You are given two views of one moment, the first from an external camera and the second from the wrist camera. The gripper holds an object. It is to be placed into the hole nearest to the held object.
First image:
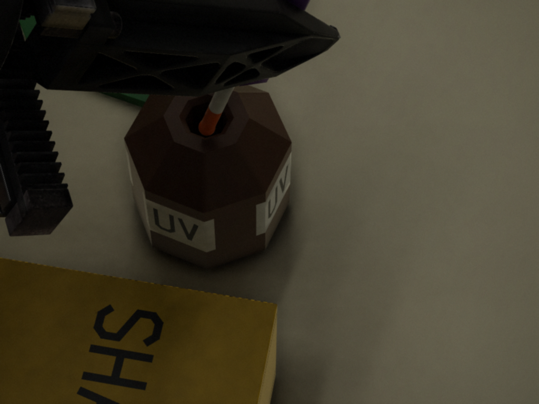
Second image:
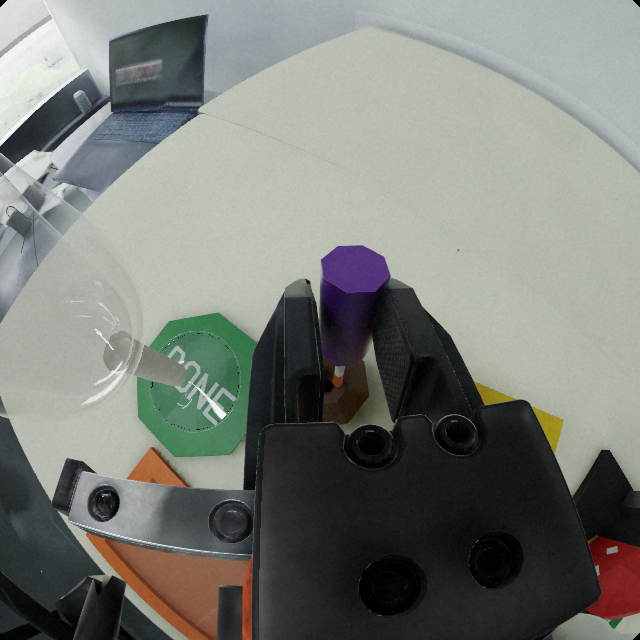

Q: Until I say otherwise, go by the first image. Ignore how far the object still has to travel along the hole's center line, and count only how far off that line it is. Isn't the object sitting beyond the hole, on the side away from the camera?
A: No
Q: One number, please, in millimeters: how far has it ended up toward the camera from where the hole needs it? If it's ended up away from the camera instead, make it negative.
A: +6.4 mm
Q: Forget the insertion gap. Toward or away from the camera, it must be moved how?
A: Away from the camera
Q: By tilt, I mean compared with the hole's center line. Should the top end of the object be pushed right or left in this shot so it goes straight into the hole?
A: Left.
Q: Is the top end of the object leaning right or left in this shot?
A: Right.
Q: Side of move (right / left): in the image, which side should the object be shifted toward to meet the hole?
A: Right
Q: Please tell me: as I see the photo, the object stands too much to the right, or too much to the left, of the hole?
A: Too much to the left
